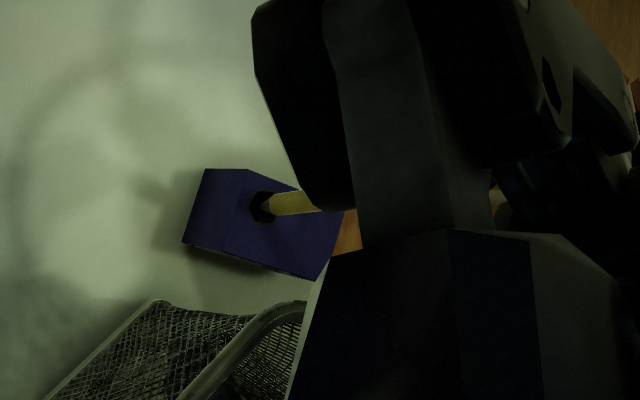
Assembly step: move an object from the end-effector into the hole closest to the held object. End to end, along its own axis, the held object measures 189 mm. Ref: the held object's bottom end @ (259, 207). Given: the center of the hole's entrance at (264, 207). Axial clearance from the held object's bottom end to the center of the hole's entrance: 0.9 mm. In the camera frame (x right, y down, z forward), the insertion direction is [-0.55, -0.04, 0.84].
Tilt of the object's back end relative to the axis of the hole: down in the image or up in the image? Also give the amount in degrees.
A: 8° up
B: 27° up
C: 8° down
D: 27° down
A
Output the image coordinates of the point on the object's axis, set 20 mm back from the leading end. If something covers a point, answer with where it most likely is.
(293, 202)
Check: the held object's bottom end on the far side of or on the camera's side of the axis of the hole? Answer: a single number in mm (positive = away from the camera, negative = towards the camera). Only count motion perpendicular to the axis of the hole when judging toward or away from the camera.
-2.9
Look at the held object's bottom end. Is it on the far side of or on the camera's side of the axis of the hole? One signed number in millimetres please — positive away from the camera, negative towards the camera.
-2.9
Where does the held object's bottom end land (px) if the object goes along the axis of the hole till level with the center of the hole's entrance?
(257, 207)
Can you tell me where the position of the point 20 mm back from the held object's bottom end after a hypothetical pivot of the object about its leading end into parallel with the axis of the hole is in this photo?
(286, 210)
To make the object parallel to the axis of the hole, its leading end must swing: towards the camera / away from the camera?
Away
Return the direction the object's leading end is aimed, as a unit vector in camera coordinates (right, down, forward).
[-0.65, 0.08, 0.75]
